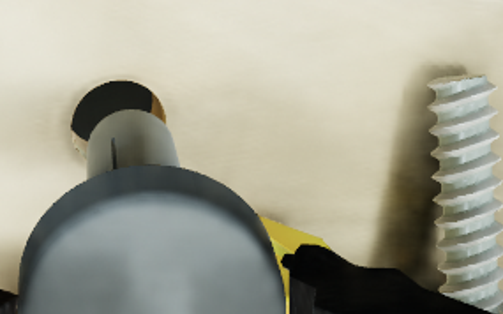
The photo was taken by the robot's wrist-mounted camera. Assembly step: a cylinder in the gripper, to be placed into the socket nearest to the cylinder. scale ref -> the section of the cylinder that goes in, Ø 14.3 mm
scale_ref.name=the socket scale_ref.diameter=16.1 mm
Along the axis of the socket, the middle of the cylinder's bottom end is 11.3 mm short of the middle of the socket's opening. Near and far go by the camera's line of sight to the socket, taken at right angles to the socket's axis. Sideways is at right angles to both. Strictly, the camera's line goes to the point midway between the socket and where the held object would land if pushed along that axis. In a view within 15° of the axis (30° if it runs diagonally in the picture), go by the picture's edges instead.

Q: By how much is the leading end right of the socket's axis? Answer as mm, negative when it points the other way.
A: +0.1
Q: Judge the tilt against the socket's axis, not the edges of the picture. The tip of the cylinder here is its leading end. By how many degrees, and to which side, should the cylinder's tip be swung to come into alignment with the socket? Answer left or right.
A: 6.7 degrees, left
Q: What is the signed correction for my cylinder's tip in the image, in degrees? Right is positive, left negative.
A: -6.7°
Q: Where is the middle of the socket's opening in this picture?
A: x=118, y=125
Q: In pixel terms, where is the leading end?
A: x=130, y=149
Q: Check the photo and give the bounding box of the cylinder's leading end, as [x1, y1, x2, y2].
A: [86, 108, 174, 189]
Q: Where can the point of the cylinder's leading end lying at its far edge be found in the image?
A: x=147, y=186
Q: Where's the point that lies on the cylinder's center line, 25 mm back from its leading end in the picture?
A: x=139, y=215
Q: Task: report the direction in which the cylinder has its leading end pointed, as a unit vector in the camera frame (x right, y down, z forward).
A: [-0.01, -0.41, 0.91]
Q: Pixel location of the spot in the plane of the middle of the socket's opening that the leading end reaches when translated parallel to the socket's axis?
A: x=119, y=125
